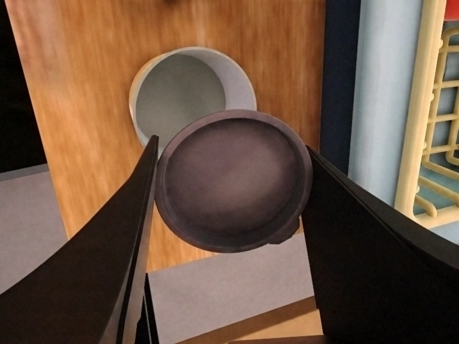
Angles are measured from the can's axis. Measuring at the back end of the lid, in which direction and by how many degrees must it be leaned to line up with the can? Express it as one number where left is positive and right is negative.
-11°
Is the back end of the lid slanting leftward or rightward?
It slants leftward.
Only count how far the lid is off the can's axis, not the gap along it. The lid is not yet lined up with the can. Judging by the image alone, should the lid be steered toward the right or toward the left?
Toward the left
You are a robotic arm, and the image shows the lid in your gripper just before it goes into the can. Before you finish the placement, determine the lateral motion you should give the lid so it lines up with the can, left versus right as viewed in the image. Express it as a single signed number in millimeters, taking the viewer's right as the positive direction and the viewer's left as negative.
-6.7 mm
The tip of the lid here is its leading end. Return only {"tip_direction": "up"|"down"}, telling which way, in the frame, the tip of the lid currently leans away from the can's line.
{"tip_direction": "up"}
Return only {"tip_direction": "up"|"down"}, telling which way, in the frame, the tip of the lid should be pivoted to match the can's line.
{"tip_direction": "down"}
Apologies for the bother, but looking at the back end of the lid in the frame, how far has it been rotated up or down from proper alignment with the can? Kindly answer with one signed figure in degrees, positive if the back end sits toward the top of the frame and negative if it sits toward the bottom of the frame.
-7°
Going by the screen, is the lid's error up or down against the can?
The error is down on the screen.
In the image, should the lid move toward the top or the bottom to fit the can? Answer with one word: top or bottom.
top
